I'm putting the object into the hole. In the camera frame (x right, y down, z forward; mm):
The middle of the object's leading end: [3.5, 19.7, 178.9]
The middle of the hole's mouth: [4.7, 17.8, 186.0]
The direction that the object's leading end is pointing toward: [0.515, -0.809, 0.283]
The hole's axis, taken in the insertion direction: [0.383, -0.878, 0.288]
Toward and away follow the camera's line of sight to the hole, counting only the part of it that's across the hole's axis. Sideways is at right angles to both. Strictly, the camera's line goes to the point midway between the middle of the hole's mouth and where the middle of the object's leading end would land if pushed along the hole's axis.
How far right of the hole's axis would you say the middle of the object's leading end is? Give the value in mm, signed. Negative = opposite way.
0
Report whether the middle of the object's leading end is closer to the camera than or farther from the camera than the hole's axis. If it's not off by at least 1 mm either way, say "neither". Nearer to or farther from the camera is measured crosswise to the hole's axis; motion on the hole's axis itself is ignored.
closer
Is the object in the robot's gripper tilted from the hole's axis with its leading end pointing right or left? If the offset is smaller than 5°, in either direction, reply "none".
right
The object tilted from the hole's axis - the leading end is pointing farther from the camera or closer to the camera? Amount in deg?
0.4° farther
